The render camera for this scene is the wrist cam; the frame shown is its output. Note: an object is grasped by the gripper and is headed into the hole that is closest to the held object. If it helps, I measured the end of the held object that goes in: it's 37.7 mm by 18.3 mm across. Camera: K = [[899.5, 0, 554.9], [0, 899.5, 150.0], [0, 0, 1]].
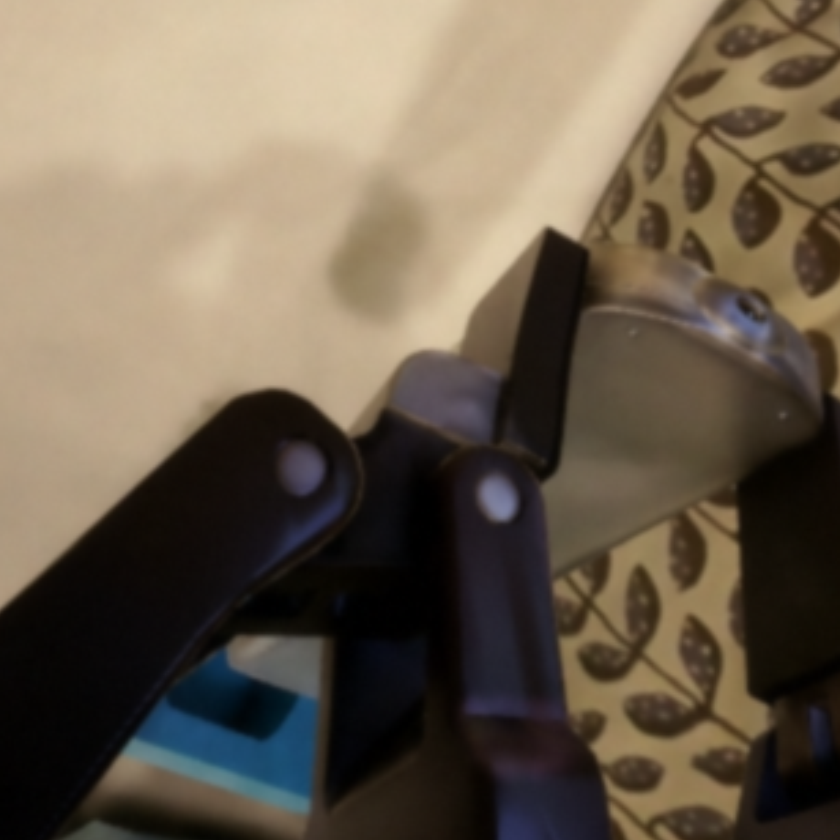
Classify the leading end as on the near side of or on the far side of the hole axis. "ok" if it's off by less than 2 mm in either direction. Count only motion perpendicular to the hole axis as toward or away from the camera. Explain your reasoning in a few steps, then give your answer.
Leading end at (276, 662), hole at (235, 679)
Gap along the axis ≈ 45.0 mm
Pushed straight in, it lands at (192, 669)
Its miss has a component of 43.8 px to the near side
Scale that way ≈ 3.47 px/mm
Offset = 43.8 / 3.47 = 12.6 mm
=> Near side
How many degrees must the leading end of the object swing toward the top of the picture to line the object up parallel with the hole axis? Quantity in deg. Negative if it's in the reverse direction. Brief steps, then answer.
Leading end at (276, 662)
50 mm back along its center line: (365, 596)
If it were straight, that would be at (397, 652)
The difference has a component of 57.5 px toward the top of the picture
At about 5.38 px/mm, that's 57.5 / 5.38 = 10.7 mm
Its back end leans asin(10.7 / 50) = 12° that way, so its leading end points toward the bottom of the picture
=> 12
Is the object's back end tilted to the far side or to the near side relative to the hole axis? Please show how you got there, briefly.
Leading end at (276, 662)
50 mm back along its center line: (365, 596)
If it were straight, that would be at (397, 652)
The difference has a component of 28.3 px to the near side
At about 4.01 px/mm, that's 28.3 / 4.01 = 7.1 mm
Its back end leans asin(7.1 / 50) = 8° that way, so its leading end points to the far side
=> Near side
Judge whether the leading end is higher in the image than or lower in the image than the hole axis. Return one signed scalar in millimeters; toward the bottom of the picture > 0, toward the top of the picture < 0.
-3.2
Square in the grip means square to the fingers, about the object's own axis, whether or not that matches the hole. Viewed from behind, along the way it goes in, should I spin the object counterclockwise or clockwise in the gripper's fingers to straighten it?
clockwise
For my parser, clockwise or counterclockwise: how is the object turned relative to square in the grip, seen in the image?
counterclockwise
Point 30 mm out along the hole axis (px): (290, 675)
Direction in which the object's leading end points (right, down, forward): [-0.56, 0.60, 0.57]
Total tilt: 15°
